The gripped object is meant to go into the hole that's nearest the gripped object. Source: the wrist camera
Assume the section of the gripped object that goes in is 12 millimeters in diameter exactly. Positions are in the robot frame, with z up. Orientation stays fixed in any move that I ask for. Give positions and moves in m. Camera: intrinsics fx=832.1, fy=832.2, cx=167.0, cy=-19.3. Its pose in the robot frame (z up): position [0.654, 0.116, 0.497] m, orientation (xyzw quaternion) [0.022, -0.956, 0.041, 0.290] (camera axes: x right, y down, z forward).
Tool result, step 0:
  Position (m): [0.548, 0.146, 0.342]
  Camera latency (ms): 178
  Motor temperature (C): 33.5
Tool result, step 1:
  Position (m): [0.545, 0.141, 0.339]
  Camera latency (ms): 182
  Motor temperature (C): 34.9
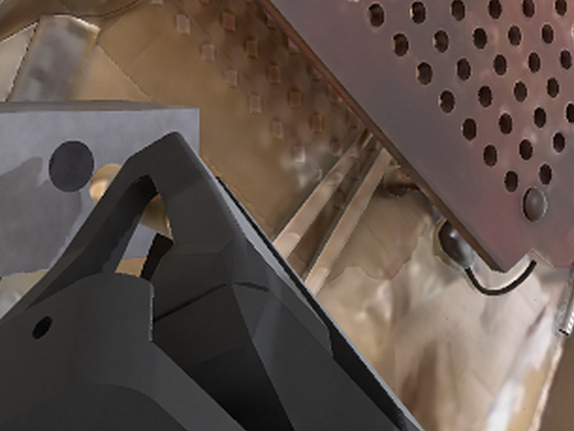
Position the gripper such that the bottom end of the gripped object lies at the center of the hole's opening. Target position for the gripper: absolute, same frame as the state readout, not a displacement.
[0.548, 0.138, 0.325]

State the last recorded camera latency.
182 ms
